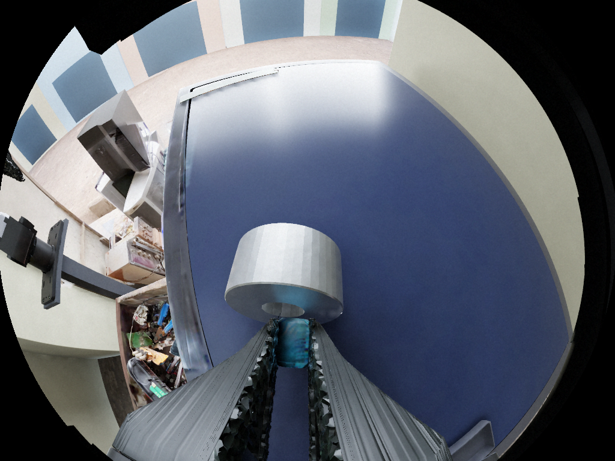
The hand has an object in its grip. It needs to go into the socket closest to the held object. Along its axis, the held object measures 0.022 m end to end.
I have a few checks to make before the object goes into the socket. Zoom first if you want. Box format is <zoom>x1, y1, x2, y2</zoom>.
<zoom>240, 270, 370, 400</zoom>
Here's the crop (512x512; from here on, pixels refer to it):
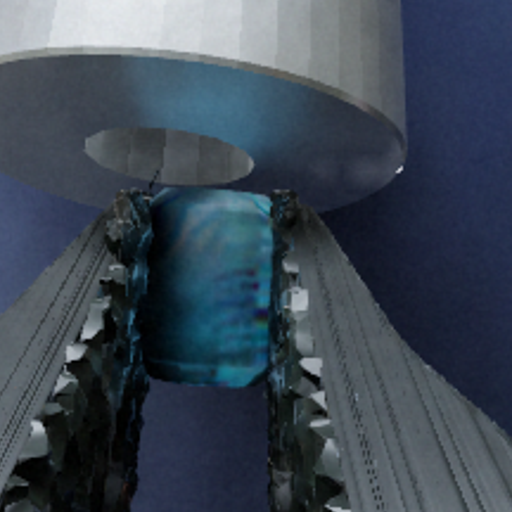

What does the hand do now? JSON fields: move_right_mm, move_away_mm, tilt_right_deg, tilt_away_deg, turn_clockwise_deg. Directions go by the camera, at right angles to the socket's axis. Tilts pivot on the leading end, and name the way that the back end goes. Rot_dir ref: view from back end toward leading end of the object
{"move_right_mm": -6.0, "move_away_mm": 3.6, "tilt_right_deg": -1, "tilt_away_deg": -11, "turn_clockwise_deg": 0}

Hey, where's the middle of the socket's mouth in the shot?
(168, 158)

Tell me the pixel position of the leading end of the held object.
(216, 194)

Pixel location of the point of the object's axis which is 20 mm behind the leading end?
(204, 363)

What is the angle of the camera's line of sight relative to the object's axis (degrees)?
84°

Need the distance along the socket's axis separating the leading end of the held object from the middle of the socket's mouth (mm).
5.2 mm
